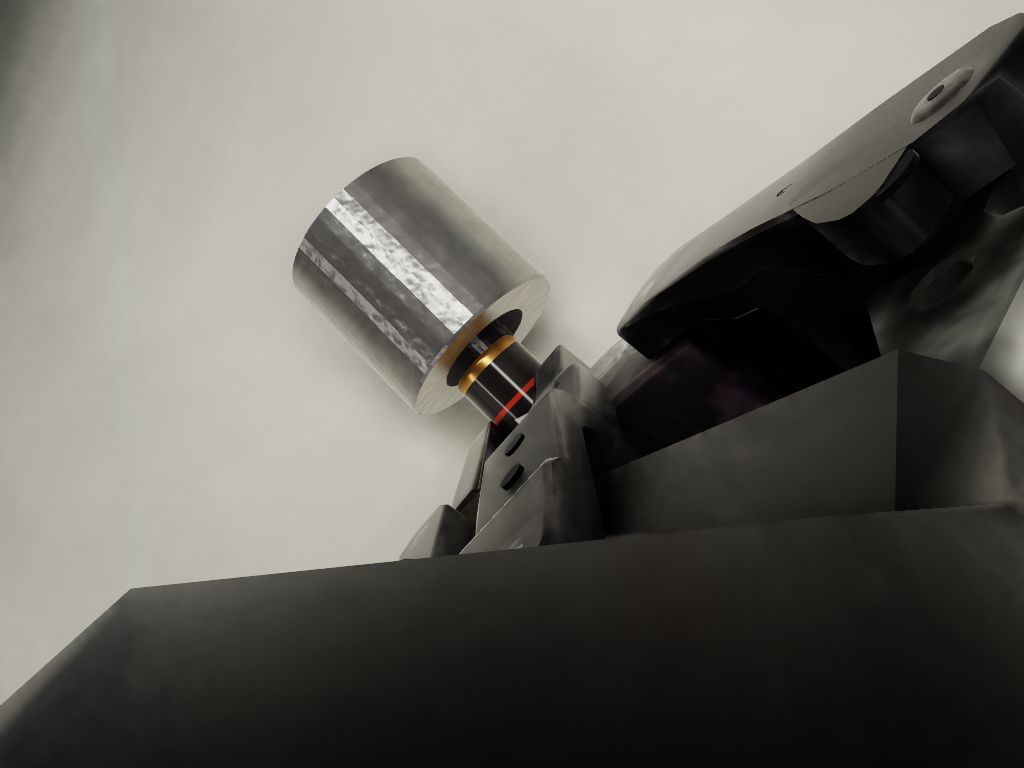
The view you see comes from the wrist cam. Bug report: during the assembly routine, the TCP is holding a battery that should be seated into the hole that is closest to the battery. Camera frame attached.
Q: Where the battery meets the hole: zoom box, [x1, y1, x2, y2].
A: [360, 270, 550, 460]
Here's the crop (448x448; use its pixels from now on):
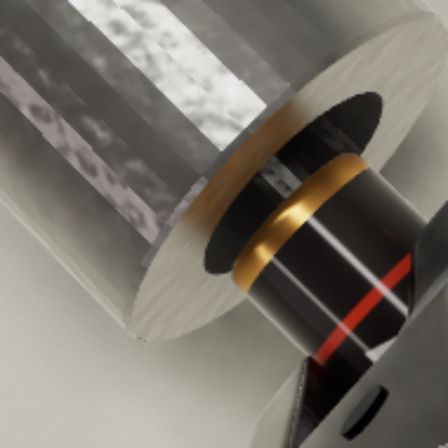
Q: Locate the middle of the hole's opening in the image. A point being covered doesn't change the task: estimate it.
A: (294, 184)
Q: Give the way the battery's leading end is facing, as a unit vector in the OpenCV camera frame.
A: [-0.71, -0.69, 0.10]
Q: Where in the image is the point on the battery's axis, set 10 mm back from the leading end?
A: (380, 300)
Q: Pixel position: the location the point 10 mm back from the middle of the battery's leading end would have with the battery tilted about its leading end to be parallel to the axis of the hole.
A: (378, 299)
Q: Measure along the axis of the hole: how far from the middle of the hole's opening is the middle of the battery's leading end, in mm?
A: 1.7 mm
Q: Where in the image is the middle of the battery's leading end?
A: (288, 211)
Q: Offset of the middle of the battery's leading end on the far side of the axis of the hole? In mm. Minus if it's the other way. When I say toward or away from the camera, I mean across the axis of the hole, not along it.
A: -2.0
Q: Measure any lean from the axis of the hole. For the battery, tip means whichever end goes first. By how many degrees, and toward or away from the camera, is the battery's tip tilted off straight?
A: 7 degrees, toward the camera.
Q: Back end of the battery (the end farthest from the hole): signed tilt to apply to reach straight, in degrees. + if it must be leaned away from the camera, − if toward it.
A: -7°
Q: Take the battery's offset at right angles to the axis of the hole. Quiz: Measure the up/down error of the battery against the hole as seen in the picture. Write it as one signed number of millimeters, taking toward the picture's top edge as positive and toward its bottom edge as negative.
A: -1.8 mm
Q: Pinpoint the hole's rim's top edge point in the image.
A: (382, 95)
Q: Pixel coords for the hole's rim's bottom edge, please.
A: (206, 274)
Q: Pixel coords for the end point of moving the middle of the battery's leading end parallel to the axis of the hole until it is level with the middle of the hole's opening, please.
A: (273, 196)
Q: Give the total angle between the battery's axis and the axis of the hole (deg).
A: 7
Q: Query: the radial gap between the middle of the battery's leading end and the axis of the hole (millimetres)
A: 2.7
